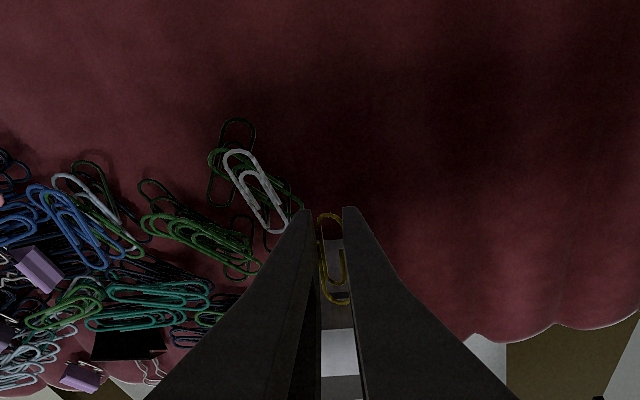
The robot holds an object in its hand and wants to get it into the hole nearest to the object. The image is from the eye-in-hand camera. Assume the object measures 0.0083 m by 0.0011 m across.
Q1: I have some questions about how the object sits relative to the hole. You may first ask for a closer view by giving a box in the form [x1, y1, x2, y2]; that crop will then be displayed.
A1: [260, 190, 420, 350]
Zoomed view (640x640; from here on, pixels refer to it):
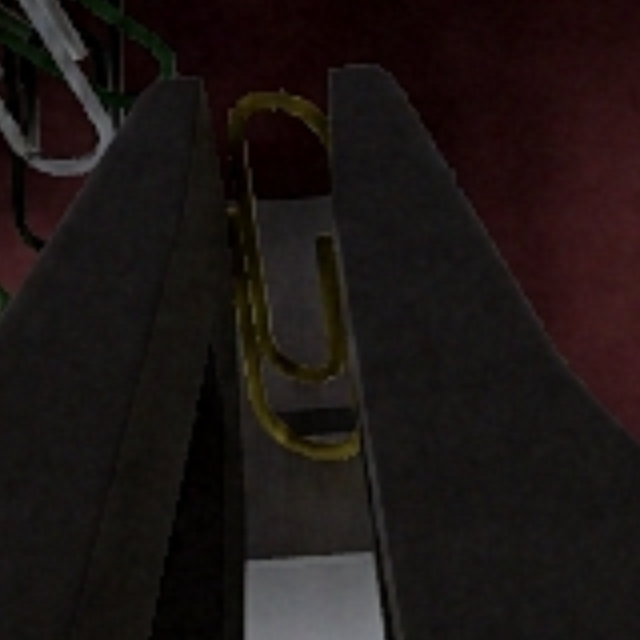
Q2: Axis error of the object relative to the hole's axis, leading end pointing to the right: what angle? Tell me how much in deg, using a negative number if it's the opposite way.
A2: 1
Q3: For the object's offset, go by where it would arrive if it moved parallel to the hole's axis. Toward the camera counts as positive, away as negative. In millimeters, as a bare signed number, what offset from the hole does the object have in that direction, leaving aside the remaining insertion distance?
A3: 3.2
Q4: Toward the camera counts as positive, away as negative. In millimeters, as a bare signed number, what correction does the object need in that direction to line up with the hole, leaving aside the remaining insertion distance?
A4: -3.2
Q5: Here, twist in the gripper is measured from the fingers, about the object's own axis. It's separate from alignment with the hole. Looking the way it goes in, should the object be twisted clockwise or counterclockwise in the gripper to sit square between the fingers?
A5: It should be twisted counterclockwise in the gripper.
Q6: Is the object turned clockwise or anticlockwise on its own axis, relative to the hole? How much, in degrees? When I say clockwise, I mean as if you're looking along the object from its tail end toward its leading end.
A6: 23° clockwise
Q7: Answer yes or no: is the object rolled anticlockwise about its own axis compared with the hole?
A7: no
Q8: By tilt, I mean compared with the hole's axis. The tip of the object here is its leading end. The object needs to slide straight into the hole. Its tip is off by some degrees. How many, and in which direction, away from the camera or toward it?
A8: 5 degrees, toward the camera.
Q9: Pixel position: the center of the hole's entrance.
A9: x=341, y=419
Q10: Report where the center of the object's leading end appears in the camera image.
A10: x=316, y=456
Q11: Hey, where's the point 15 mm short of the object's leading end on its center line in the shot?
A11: x=294, y=284
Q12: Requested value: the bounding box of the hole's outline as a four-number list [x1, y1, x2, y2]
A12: [270, 402, 413, 437]
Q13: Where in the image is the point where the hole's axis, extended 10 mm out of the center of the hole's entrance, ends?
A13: x=332, y=320
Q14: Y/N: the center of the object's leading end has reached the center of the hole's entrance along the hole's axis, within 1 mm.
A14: yes
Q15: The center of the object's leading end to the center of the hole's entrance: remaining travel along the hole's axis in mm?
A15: 0.7 mm
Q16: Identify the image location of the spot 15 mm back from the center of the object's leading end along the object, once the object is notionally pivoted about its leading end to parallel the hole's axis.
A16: x=299, y=301
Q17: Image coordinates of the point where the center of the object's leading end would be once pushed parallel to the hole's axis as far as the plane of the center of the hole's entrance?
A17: x=317, y=462
